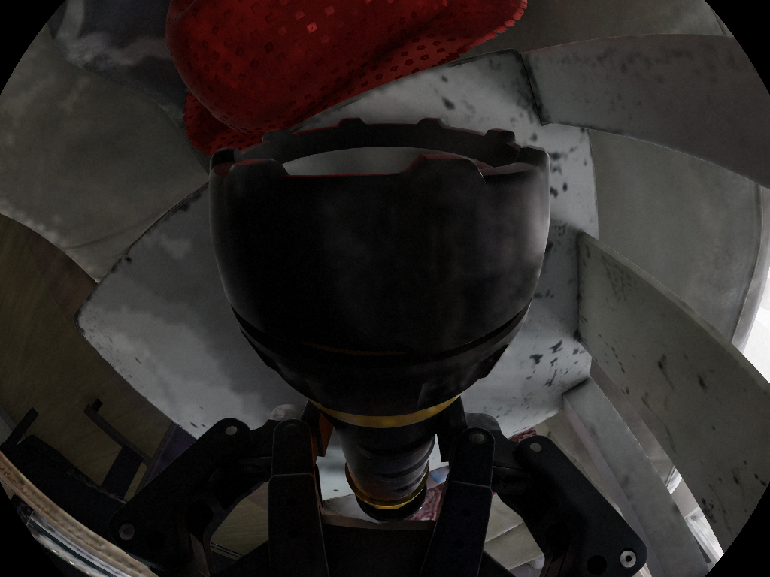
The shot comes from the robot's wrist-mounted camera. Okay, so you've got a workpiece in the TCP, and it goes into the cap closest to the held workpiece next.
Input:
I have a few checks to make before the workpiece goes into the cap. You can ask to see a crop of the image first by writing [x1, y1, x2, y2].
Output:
[230, 280, 520, 570]
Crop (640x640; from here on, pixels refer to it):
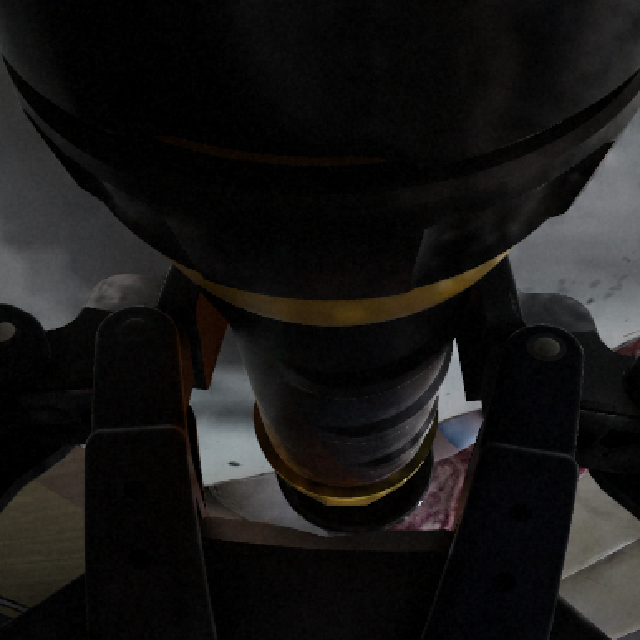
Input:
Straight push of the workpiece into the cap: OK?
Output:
No. Tilt the workpiece's rear end 3° farther from the camera, pivoting on its leading end. Shift the workpiece 3 mm right and 2 mm closer to the camera. Then guide it straight in.
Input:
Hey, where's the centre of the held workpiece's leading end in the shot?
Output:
(346, 437)
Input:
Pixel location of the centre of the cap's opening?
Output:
(354, 459)
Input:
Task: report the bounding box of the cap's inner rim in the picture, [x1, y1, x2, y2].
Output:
[281, 397, 426, 525]
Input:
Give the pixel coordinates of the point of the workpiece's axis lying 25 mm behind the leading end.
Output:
(345, 413)
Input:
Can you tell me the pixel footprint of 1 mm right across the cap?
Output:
3.1
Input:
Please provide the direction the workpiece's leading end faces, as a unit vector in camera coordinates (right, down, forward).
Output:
[0.02, 0.79, 0.61]
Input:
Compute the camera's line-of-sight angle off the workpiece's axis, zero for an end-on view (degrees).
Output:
16
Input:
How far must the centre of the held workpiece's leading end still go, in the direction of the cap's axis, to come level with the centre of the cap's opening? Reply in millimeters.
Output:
19 mm
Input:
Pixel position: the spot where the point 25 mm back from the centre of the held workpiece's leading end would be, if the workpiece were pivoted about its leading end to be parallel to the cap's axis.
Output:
(345, 408)
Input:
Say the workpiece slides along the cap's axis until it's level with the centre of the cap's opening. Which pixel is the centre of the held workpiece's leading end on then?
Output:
(347, 454)
